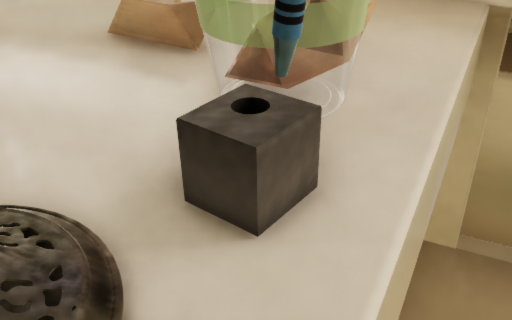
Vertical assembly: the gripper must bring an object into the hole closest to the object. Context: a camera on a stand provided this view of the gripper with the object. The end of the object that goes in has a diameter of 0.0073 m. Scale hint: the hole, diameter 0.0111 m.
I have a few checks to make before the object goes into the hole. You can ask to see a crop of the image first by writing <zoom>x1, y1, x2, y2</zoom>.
<zoom>180, 0, 370, 190</zoom>
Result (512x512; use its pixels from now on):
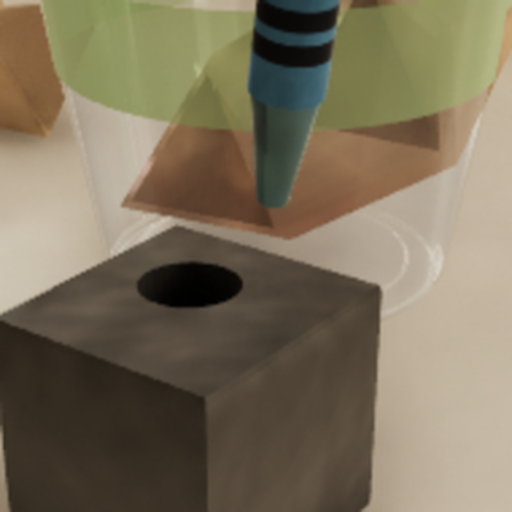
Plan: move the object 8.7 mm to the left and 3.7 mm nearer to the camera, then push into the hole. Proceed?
No. Swing the object's back end 6° to the left and 9° further from the camera, pivoting on its leading end. Then make that move, and guide it straight in.
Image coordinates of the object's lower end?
(272, 202)
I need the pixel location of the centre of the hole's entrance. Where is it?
(189, 284)
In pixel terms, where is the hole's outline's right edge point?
(243, 283)
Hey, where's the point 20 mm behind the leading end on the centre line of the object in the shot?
(295, 20)
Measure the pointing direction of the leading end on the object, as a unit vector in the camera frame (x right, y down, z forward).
[-0.08, 0.76, 0.65]
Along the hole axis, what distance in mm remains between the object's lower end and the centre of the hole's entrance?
7.5 mm
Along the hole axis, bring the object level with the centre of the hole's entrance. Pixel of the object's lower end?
(271, 268)
